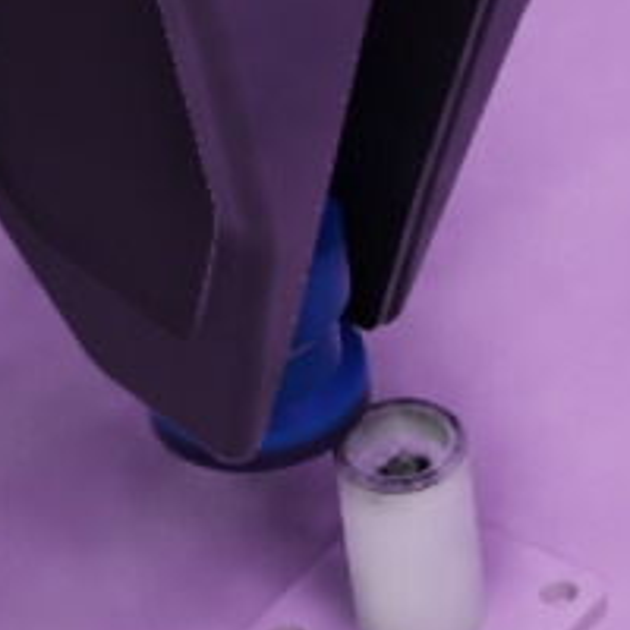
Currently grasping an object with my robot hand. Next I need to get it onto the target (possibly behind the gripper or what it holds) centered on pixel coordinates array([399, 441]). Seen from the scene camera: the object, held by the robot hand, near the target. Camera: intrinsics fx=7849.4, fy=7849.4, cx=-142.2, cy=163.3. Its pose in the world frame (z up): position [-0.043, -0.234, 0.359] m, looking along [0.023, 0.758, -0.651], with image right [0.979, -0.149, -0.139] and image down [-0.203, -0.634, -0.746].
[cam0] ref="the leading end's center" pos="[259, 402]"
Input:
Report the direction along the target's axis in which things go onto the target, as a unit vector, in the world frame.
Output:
[0.00, 0.00, -1.00]

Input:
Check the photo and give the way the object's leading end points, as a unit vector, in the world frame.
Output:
[0.00, -0.02, -1.00]

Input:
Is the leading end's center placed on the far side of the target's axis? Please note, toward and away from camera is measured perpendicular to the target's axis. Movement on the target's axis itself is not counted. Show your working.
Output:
Leading end at [259, 402], target at [399, 441]
Gap along the axis ≈ 2.2 mm
Pushed straight on, it lands at [263, 428]
Its miss has a component of 31.2 px away from the camera
Scale that way ≈ 10.97 px/mm
Offset = 31.2 / 10.97 = 2.8 mm
=> Yes

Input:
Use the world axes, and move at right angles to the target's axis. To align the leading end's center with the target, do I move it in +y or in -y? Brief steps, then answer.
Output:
Move right ≈ 8.3 mm, along [0.99, -0.10, 0.00]
Move away from the camera ≈ -2.8 mm, along [0.10, 0.99, 0.00]
y: 8.3 × -0.1 + -2.8 × 0.99 = -3.6 mm
=> -y

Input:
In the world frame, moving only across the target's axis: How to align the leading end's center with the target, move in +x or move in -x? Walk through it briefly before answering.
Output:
Move right ≈ 8.3 mm, along [0.99, -0.10, 0.00]
Move away from the camera ≈ -2.8 mm, along [0.10, 0.99, 0.00]
x: 8.3 × 0.99 + -2.8 × 0.1 = 7.9 mm
=> +x

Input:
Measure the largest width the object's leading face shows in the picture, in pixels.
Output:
227 px

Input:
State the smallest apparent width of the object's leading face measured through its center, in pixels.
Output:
150 px

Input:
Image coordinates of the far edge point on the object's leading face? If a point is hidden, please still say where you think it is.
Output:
[250, 328]

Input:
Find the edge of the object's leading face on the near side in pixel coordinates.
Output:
[269, 477]

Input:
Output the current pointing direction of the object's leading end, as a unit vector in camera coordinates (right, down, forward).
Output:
[0.14, 0.76, 0.63]

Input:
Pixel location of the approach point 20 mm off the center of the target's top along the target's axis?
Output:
[368, 202]

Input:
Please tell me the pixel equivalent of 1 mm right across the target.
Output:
16.1

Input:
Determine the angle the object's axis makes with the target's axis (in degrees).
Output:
1°
